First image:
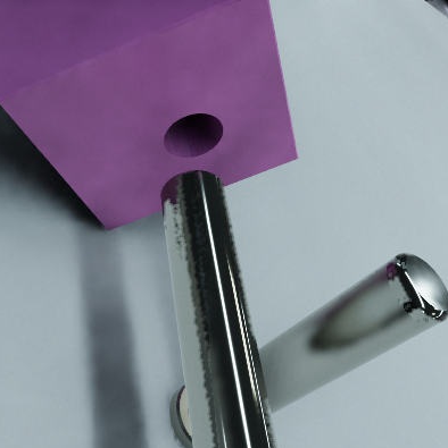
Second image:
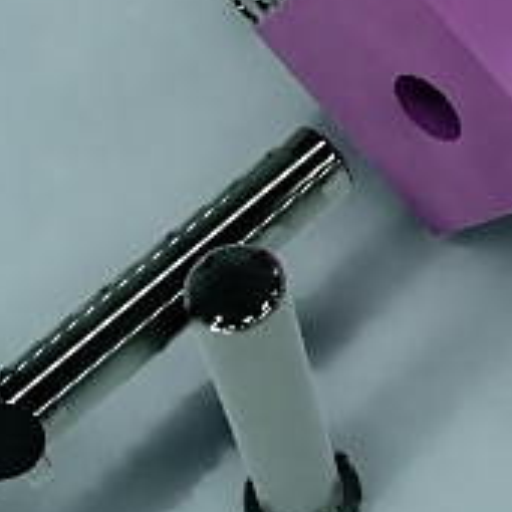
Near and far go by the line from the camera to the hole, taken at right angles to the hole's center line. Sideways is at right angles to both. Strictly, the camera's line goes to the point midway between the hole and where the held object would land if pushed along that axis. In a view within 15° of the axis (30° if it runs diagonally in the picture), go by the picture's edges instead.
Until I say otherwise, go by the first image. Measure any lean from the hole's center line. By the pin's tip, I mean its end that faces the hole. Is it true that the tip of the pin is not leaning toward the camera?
Yes

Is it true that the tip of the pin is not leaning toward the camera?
Yes

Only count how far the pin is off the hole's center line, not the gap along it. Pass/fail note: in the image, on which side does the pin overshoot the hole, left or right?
Left

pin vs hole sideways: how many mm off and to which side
3 mm, left

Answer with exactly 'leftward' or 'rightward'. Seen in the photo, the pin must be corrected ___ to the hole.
rightward

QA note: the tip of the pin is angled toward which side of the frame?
Right

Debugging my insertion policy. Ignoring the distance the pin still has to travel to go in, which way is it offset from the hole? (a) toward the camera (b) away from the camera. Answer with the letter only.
a
